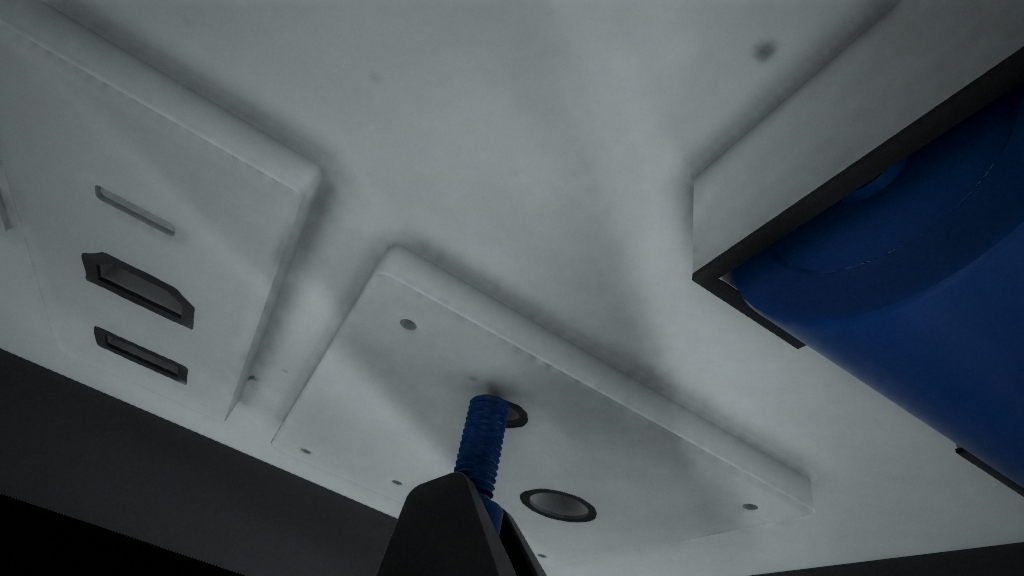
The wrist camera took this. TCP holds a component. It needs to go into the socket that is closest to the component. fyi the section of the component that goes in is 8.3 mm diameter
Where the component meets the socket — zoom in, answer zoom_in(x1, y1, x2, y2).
zoom_in(380, 330, 560, 510)
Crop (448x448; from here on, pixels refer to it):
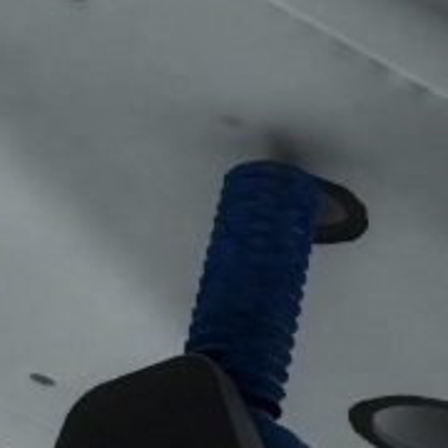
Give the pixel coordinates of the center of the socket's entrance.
[299, 208]
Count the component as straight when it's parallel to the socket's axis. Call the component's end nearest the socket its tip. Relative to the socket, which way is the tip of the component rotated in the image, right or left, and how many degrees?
Left, 4 degrees
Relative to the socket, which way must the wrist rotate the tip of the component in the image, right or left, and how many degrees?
Right, 4 degrees
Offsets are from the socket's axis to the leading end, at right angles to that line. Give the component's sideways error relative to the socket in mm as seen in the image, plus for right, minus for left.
-2.7 mm
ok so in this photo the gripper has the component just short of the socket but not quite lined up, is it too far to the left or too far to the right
too far to the left
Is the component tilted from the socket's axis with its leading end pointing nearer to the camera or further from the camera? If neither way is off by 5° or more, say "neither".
neither
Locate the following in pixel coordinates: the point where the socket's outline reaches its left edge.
[252, 194]
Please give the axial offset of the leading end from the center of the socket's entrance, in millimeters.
3.4 mm
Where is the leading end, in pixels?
[273, 183]
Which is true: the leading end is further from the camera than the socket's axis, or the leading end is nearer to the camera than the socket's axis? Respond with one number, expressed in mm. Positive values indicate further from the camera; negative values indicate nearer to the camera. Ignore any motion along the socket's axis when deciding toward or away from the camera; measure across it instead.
-9.5
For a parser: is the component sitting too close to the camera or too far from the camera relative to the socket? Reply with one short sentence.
It is too close to the camera.
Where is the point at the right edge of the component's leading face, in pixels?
[322, 195]
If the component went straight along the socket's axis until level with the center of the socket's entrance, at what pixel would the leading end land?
[284, 148]
